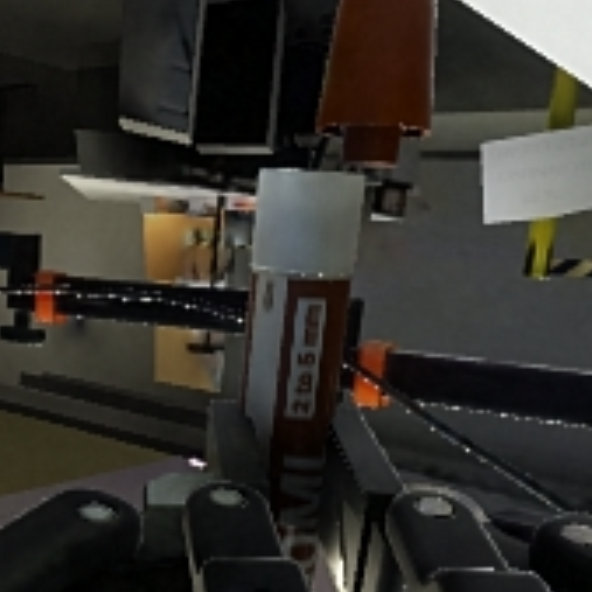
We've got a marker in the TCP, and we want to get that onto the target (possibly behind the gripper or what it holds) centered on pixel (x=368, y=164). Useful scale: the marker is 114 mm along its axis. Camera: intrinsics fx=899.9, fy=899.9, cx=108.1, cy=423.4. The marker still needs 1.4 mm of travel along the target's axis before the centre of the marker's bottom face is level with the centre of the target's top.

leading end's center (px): (312, 171)
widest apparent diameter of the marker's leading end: 107 px
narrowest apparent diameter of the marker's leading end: 1 px
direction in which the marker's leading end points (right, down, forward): [0.05, -0.96, -0.27]
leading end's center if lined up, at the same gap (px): (367, 173)
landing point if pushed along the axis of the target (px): (313, 162)
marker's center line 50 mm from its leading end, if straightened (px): (282, 456)
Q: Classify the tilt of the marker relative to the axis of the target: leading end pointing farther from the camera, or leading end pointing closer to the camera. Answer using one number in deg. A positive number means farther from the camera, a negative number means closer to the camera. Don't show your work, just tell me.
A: -4.5
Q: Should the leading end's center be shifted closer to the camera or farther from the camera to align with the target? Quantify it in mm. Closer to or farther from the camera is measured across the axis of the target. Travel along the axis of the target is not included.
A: Unclear from this view: somewhere between 15.0 mm closer and 8.0 mm farther. I'd look again from closer, or from another side.
